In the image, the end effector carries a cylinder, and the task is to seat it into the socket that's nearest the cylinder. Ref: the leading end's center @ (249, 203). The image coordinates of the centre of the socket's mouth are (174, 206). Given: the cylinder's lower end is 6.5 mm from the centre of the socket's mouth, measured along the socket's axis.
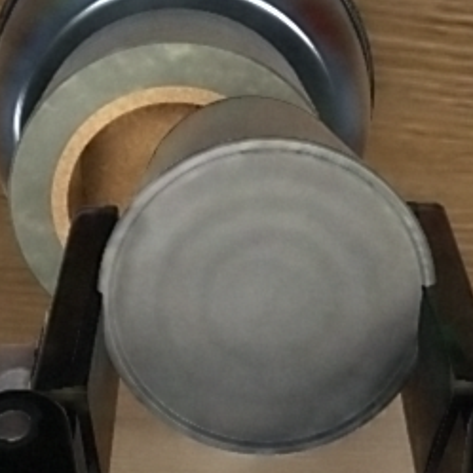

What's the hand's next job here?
Swing the cylinder's rear end 10 degrees away from the camera, pivoting on its leading end. Move the cylinder 15.0 mm left and 1.8 mm away from the camera. Then guide it straight in.

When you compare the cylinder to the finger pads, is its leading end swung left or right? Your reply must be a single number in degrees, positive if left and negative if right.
1
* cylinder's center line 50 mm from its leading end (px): (262, 275)
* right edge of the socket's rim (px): (282, 196)
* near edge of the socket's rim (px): (163, 102)
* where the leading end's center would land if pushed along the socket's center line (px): (247, 191)
